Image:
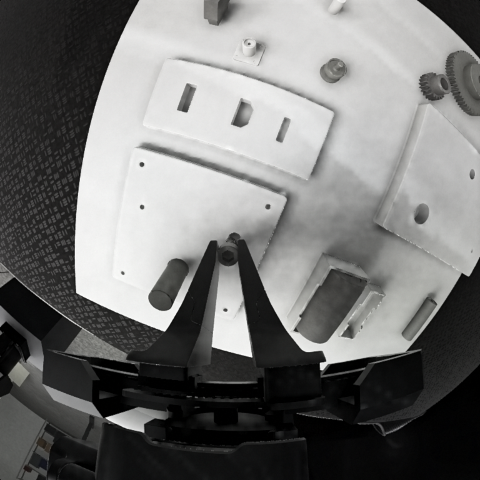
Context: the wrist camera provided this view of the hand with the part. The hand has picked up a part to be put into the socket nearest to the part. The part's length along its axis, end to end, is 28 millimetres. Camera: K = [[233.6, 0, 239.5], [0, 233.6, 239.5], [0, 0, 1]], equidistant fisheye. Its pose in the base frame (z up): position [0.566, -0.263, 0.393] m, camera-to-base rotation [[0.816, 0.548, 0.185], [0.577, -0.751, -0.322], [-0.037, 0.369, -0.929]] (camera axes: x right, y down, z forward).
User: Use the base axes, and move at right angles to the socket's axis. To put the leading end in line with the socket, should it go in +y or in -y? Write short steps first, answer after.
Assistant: Move right ≈ 2.1 mm, along [0.90, 0.43, 0.00]
Move away from the camera ≈ -3.2 mm, along [0.43, -0.90, 0.00]
y: 2.1 × 0.43 + -3.2 × -0.9 = 3.8 mm
Final answer: +y
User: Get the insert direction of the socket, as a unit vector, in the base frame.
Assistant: [0.00, 0.00, -1.00]
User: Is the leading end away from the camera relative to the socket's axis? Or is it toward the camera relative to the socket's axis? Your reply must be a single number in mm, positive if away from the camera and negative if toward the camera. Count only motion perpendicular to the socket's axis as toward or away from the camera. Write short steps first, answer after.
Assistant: Leading end at (230,243), socket at (234,238)
Gap along the axis ≈ 0.6 mm
Pushed straight in, it lands at (230,242)
Its miss has a component of 4.3 px away from the camera
Scale that way ≈ 1.34 px/mm
Offset = 4.3 / 1.34 = 3.2 mm
Final answer: 3.2
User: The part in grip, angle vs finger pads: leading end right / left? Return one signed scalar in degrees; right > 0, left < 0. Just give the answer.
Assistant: 0
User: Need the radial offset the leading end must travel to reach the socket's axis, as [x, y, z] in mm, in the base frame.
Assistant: [0.5, 3.8, 0.0]
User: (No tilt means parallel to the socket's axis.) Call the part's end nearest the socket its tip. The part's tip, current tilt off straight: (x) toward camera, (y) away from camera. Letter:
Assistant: y
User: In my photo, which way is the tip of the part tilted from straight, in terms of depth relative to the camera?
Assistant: Away from the camera
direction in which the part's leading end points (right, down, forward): [0.02, -0.26, 0.97]
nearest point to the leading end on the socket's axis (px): (234,239)
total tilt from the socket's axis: 7°
